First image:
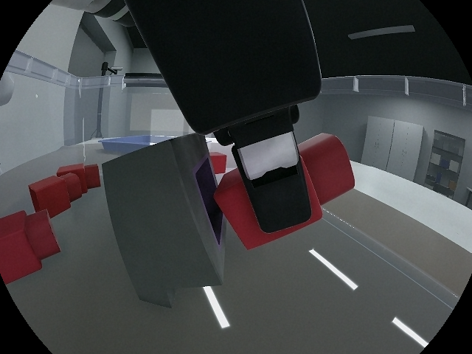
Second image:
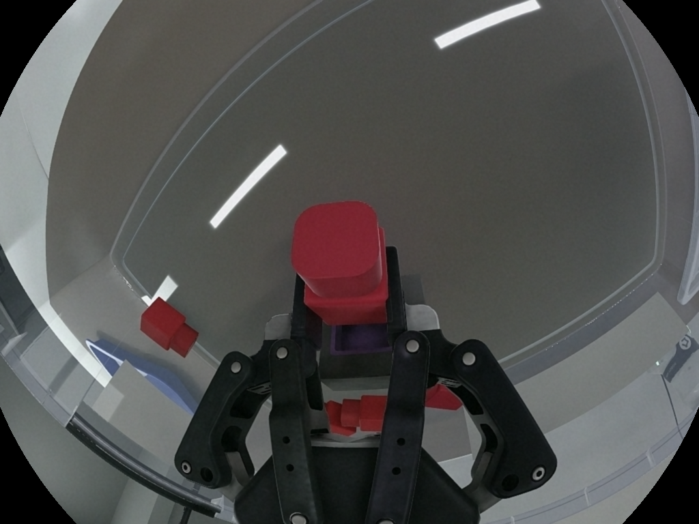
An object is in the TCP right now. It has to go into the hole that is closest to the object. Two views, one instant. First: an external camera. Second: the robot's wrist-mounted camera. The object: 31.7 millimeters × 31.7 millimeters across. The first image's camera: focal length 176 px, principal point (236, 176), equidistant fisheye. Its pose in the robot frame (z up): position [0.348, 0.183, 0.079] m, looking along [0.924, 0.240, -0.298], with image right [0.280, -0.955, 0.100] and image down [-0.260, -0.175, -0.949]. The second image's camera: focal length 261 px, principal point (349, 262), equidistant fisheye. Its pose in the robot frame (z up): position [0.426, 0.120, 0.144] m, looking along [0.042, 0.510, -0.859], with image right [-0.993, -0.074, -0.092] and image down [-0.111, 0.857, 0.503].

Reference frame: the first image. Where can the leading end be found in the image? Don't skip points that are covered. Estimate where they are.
(234, 209)

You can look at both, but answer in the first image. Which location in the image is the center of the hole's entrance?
(212, 197)

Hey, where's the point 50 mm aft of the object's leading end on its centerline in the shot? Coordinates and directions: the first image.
(325, 166)

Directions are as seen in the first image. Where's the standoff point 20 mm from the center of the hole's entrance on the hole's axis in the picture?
(254, 188)

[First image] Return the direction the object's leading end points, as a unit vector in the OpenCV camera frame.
[-0.88, 0.44, 0.21]

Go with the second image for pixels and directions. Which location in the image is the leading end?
(357, 294)

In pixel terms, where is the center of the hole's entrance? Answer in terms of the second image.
(367, 319)

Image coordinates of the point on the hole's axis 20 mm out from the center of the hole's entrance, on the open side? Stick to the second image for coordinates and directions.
(358, 298)

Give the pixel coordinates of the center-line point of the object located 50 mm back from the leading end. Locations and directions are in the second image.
(338, 247)

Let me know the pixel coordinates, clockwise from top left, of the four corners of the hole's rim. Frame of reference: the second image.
(337, 296), (396, 288), (401, 345), (334, 351)

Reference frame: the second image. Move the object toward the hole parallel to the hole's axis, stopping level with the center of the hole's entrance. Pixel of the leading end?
(360, 302)

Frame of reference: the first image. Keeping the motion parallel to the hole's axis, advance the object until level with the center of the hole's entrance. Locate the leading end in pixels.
(218, 212)

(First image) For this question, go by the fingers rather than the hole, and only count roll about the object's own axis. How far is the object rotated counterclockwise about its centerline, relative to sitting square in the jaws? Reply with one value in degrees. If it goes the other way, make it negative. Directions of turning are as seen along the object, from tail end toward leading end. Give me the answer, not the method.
-2

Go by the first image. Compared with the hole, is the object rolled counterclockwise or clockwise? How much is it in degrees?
Clockwise, 2 deg

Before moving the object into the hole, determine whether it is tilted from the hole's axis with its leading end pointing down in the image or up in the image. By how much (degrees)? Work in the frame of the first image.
Down, 12 deg

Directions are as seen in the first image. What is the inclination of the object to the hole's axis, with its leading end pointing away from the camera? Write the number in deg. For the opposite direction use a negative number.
11

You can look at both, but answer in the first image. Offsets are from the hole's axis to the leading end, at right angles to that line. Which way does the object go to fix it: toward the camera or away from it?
Toward the camera, 7 mm.

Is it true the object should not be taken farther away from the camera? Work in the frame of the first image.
Yes
